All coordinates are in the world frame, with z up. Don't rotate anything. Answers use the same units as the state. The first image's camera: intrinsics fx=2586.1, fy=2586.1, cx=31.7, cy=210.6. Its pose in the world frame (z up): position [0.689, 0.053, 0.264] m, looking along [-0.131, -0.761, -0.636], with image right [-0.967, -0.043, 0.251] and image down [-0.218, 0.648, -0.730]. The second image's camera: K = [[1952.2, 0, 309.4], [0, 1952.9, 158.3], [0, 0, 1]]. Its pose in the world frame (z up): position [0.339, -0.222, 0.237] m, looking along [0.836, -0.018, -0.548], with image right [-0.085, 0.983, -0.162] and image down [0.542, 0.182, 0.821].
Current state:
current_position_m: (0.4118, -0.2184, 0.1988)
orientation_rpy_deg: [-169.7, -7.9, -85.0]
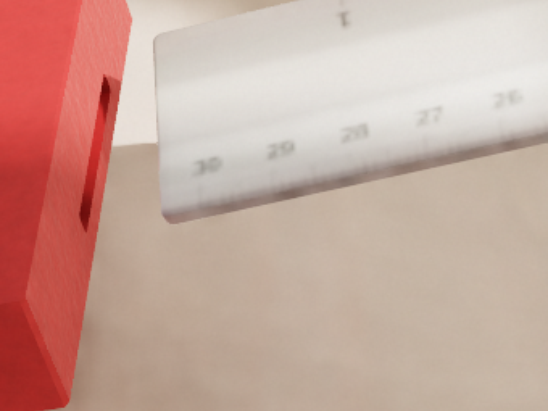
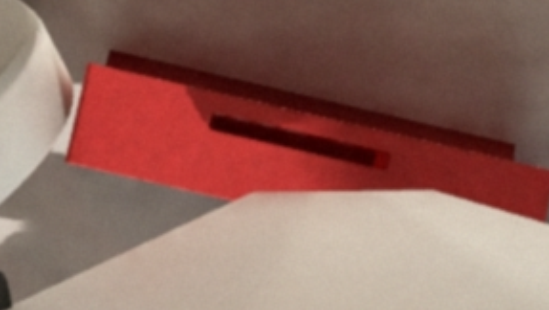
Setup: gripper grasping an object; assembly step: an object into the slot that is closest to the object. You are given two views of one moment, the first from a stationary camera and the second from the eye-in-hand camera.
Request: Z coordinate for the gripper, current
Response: 0.1988
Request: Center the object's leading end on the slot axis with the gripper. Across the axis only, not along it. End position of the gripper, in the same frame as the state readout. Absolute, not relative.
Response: (0.4065, -0.2272, 0.1919)
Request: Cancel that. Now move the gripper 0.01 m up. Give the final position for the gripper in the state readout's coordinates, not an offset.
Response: (0.4118, -0.2184, 0.2088)
